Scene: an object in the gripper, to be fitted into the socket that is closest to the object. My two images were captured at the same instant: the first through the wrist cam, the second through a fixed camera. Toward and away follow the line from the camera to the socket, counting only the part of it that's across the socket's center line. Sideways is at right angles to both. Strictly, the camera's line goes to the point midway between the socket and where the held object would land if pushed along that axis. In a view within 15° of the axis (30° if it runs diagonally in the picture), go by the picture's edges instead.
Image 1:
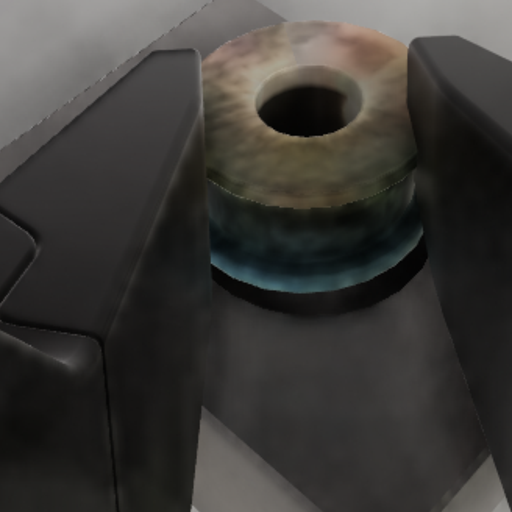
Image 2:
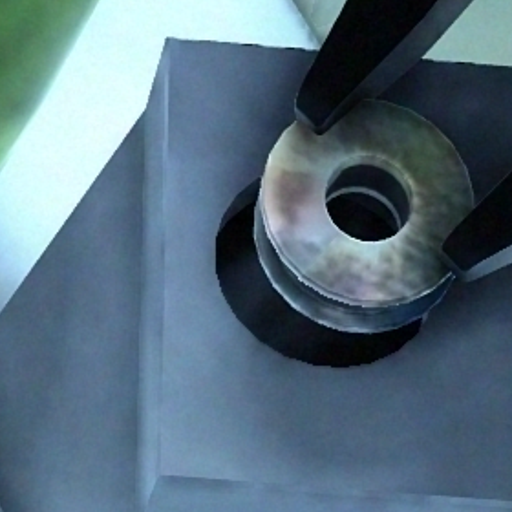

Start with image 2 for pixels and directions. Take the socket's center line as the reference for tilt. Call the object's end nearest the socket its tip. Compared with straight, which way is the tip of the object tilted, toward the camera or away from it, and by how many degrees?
Away from the camera, 7.9°

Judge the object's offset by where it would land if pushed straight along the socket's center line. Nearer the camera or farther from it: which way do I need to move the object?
Nearer the camera.

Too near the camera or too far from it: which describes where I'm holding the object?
Too far from it.

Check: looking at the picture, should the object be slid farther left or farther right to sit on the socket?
Farther left
